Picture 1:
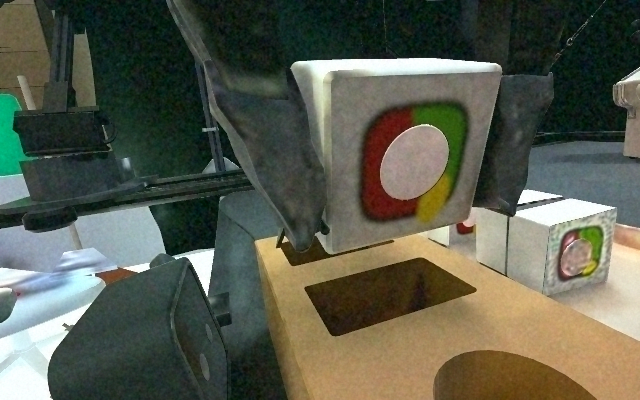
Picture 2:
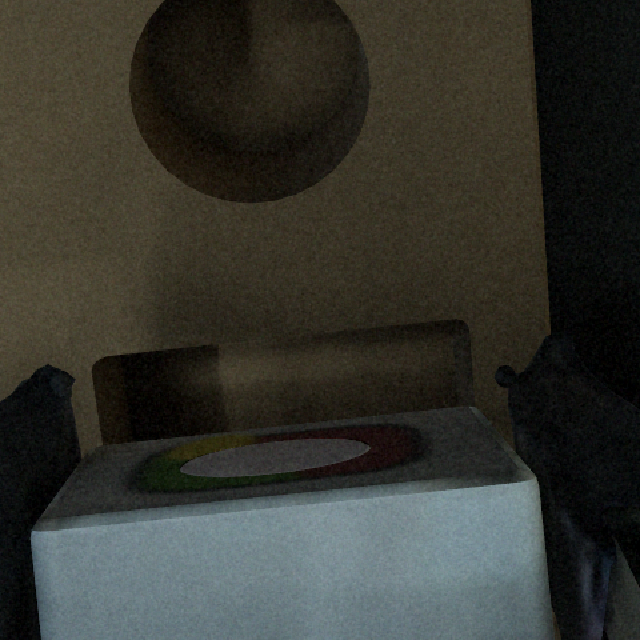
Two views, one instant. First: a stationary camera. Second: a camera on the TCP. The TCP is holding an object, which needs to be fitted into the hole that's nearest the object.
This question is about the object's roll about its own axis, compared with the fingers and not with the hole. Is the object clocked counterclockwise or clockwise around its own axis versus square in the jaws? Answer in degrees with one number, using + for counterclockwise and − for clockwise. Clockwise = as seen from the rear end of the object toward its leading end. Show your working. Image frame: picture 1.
Across its leading end, its midline runs from [311, 232] to [442, 203]
Square in the fingers, that would run from [310, 229] to [444, 205]
So it's rolled about 3° counterclockwise
=> 3
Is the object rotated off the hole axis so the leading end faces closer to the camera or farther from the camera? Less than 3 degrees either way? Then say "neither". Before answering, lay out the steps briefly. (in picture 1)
If it were straight, the object would be seen about 73° from end-on
It's seen about 59° from end-on
Its rear end leans 73 - 59 = 14° closer to the camera, so its leading end points farther from the camera
=> Farther
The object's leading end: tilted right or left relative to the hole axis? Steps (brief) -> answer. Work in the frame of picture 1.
Leading end at [381, 216]
30 mm back along its center line: [390, 94]
If it were straight, that would be at [373, 94]
The difference has a component of 16.1 px right
At about 4.63 px/mm, that's 16.1 / 4.63 = 3.5 mm
Its rear end leans asin(3.5 / 30) = 7° that way, so its leading end points left
=> Left
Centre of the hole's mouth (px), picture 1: [386, 288]
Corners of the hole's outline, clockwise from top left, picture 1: [303, 287], [421, 256], [480, 290], [332, 338]
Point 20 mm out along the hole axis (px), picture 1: [381, 218]
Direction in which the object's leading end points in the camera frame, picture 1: [0.03, 0.88, 0.47]
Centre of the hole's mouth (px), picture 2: [290, 441]
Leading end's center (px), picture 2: [294, 533]
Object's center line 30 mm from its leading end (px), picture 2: [292, 625]
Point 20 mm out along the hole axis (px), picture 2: [292, 531]
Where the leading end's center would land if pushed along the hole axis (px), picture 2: [291, 441]
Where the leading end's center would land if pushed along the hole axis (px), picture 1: [385, 289]
